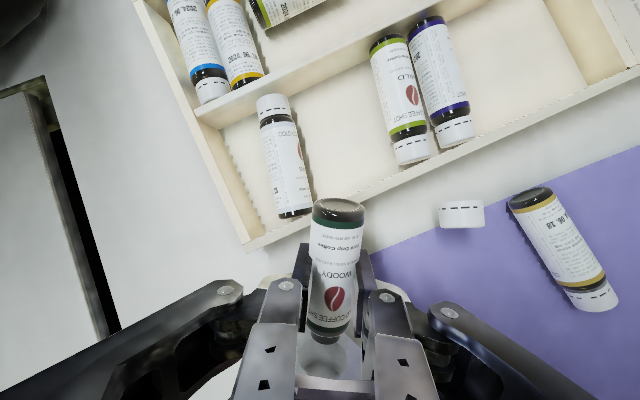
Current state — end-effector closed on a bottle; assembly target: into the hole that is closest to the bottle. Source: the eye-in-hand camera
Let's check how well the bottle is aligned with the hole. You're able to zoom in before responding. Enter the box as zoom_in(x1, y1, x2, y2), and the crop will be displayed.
zoom_in(190, 130, 460, 400)
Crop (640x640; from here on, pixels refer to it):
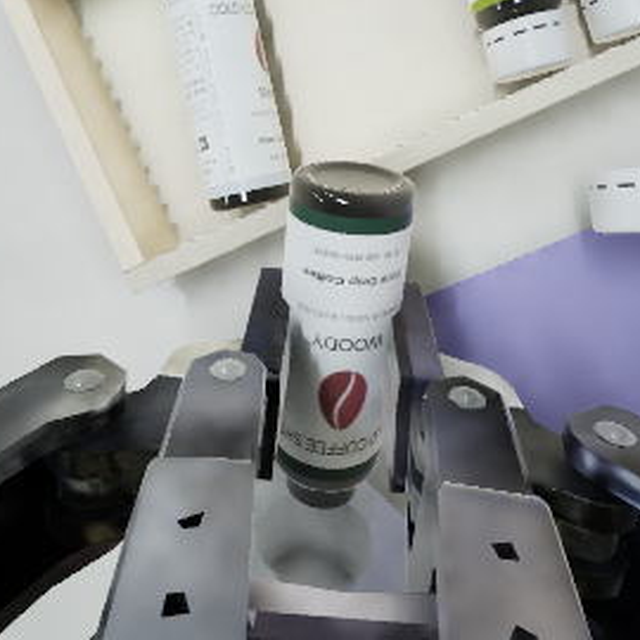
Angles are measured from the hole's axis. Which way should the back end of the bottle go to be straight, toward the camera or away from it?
Away from the camera, by 2°.
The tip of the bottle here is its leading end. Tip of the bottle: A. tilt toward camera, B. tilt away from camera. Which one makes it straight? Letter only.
A
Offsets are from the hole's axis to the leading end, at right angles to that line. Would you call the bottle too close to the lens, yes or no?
No
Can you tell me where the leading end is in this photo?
(321, 478)
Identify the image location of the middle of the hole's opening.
(314, 536)
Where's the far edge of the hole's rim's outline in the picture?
(319, 492)
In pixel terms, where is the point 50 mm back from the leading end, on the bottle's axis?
(343, 273)
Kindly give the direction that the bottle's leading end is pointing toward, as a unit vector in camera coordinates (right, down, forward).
[-0.08, 0.95, 0.29]
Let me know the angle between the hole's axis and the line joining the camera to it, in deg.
44°
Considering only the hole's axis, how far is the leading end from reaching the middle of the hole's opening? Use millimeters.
9.1 mm
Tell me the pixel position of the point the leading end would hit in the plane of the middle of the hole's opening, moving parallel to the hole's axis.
(317, 512)
